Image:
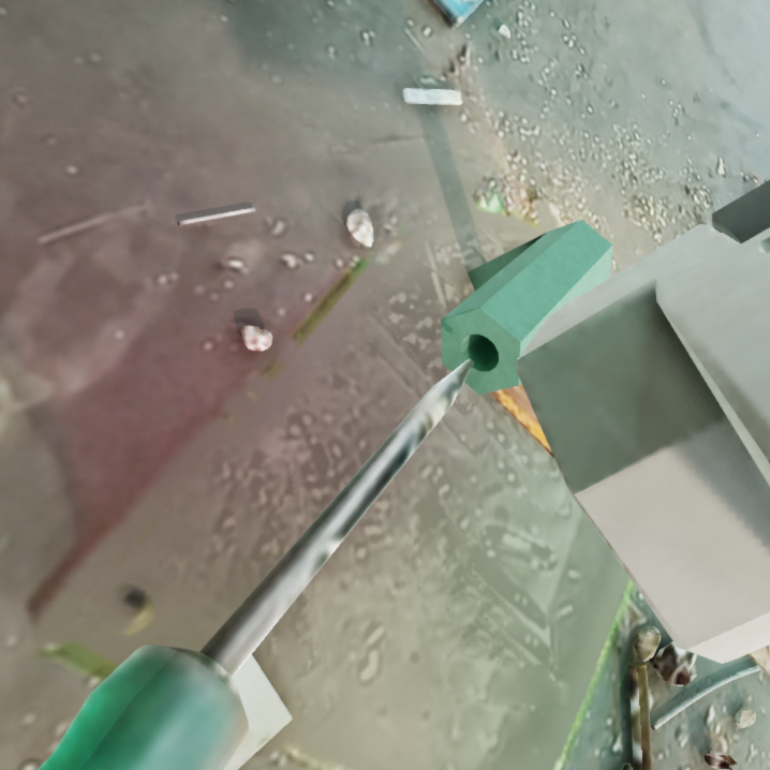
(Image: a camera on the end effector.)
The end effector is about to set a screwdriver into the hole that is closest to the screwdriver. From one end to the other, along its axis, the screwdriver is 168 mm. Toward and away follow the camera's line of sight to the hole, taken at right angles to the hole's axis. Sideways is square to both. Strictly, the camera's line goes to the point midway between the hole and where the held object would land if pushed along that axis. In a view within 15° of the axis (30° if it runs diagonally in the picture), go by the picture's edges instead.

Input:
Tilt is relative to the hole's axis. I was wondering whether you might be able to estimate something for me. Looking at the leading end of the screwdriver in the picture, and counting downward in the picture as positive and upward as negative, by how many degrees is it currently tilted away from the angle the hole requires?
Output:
-4°
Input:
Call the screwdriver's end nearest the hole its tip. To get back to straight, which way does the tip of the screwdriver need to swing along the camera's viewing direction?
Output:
Toward the camera
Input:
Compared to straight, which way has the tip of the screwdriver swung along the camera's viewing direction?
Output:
Away from the camera
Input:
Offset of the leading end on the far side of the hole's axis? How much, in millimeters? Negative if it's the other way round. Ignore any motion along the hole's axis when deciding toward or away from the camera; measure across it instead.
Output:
0.2
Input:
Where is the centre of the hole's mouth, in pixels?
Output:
[479, 353]
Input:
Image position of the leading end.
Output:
[470, 362]
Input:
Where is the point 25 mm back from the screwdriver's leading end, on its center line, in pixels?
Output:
[416, 426]
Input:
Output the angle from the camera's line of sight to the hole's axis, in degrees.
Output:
41
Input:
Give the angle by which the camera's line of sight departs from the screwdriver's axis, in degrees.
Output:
39
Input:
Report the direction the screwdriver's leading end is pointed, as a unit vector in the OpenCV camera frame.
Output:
[0.33, -0.45, 0.83]
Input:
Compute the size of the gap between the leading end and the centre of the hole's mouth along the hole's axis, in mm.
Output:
4.0
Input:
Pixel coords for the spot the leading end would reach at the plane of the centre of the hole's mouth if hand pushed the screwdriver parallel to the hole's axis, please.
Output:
[479, 353]
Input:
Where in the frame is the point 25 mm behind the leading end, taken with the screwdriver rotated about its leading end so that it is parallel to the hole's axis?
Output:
[407, 423]
